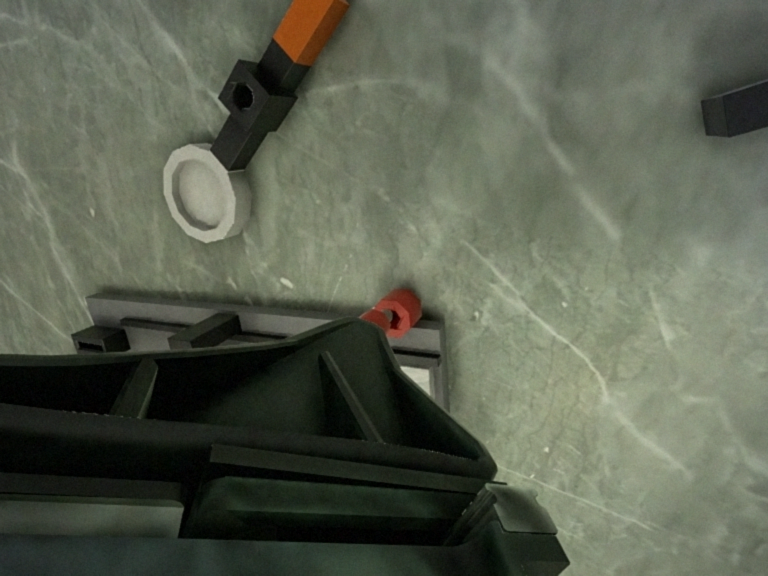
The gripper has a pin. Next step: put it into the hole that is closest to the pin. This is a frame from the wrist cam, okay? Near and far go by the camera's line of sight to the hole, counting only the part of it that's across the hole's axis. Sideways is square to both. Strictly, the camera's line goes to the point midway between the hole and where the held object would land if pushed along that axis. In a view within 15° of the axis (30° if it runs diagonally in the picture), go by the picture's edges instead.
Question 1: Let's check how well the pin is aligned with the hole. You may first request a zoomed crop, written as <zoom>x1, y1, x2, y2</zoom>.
<zoom>330, 260, 430, 360</zoom>
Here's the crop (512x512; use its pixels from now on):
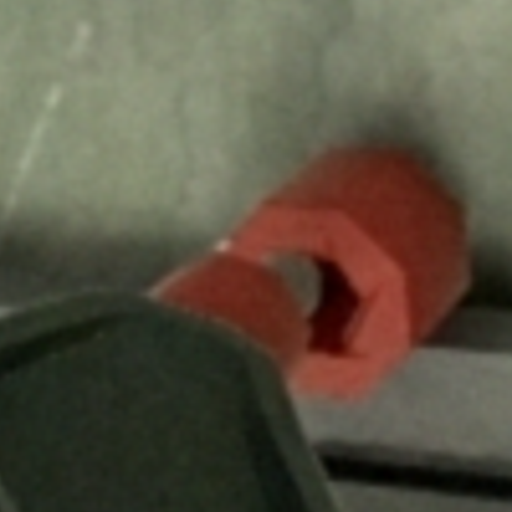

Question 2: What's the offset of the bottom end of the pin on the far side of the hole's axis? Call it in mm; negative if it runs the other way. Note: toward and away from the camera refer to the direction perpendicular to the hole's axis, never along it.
-4.6

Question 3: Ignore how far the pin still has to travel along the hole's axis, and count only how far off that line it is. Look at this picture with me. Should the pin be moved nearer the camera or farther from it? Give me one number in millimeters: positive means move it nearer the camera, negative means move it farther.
-4.6 mm
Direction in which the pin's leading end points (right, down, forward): [0.39, -0.26, 0.88]
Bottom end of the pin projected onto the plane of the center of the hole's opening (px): [324, 251]
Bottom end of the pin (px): [299, 274]

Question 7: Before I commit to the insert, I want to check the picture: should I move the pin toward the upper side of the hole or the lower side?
Move it toward the lower side in the picture.

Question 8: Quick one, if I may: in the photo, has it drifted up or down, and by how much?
Up, 2.4 mm
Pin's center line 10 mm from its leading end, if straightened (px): [248, 322]
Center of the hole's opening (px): [311, 302]
